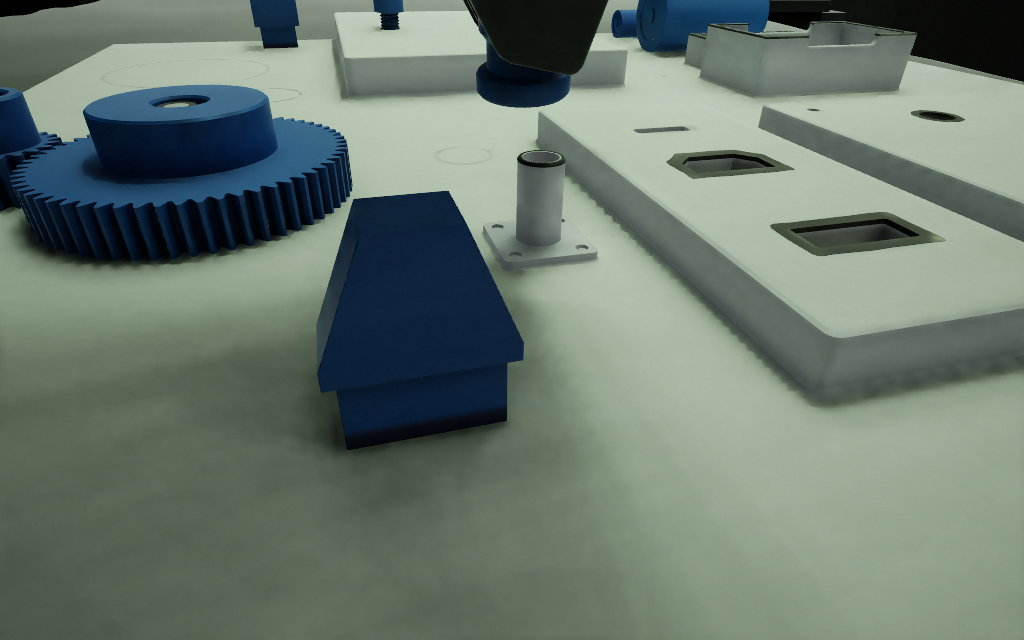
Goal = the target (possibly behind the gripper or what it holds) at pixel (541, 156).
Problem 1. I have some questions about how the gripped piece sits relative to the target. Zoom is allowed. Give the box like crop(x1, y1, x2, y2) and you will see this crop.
crop(410, 30, 590, 210)
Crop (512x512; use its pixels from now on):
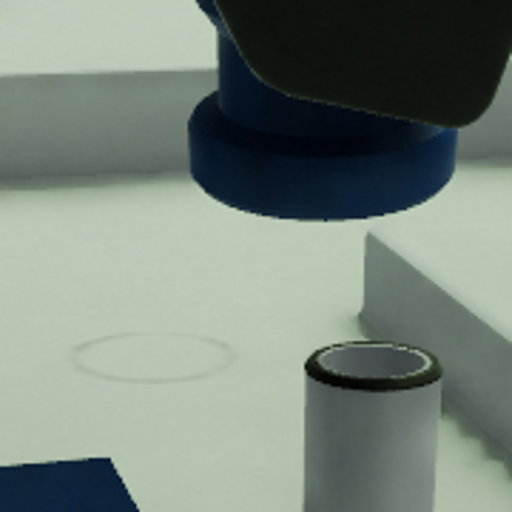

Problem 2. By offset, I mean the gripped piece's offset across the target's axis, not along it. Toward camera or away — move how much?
2.9 mm away from the camera.

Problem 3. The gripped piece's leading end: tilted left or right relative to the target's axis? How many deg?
right, 1°

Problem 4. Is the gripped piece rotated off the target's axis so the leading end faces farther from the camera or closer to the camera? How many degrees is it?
farther, 8°
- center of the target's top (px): (374, 360)
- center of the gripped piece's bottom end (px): (322, 175)
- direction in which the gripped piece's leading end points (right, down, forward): [0.00, 0.77, 0.64]

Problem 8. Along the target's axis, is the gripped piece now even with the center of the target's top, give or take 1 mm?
no
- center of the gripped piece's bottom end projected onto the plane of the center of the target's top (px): (317, 373)
